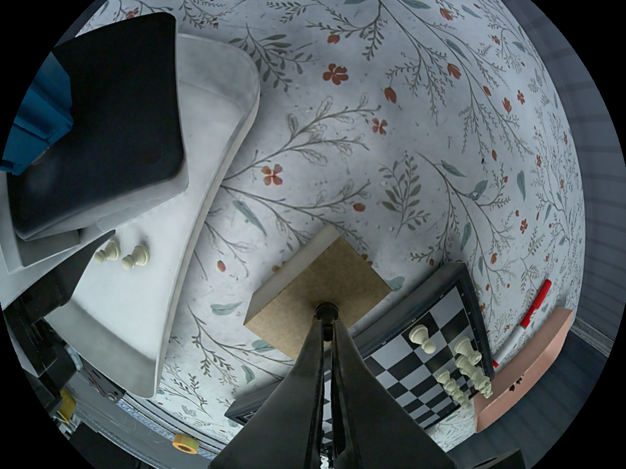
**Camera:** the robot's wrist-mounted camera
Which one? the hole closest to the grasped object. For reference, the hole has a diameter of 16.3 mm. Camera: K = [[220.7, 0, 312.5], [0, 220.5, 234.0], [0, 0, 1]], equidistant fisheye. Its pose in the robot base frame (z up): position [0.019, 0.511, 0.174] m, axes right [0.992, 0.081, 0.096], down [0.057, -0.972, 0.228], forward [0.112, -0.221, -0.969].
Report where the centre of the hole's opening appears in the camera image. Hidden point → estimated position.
(326, 321)

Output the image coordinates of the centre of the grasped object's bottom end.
(327, 310)

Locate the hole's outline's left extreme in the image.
(312, 325)

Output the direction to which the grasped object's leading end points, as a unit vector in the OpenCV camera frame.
[0.04, -0.22, 0.98]

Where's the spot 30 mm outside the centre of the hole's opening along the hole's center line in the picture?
(336, 360)

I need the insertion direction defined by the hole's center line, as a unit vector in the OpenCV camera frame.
[-0.10, -0.23, 0.97]

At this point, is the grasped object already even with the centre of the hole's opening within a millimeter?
Yes

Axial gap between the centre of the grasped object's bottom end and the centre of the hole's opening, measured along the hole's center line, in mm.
0.8 mm

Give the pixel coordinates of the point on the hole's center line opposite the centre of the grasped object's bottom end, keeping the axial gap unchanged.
(326, 322)

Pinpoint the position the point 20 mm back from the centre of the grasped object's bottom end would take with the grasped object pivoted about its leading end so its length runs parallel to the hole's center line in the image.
(333, 333)

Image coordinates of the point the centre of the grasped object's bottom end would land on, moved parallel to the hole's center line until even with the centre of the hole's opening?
(326, 309)

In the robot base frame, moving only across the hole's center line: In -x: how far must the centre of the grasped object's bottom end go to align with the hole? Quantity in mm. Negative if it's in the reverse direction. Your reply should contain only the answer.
-0.8

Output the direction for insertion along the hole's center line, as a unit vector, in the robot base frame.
[0.00, 0.00, -1.00]

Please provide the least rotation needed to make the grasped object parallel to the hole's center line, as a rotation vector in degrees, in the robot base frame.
[0, 8, 0]

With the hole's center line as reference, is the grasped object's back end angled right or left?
Left

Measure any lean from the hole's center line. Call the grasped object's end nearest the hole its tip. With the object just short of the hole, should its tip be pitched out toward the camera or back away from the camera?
Out toward the camera

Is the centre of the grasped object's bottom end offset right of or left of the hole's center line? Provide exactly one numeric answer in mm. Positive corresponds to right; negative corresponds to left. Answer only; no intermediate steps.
1.8

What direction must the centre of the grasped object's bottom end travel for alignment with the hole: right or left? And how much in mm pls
Left, 1.8 mm

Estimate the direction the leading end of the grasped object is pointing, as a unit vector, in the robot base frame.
[0.14, 0.00, -0.99]

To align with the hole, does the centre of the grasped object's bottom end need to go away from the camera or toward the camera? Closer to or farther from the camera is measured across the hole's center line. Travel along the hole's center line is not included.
Away

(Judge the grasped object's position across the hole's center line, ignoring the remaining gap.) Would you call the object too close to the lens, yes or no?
Yes
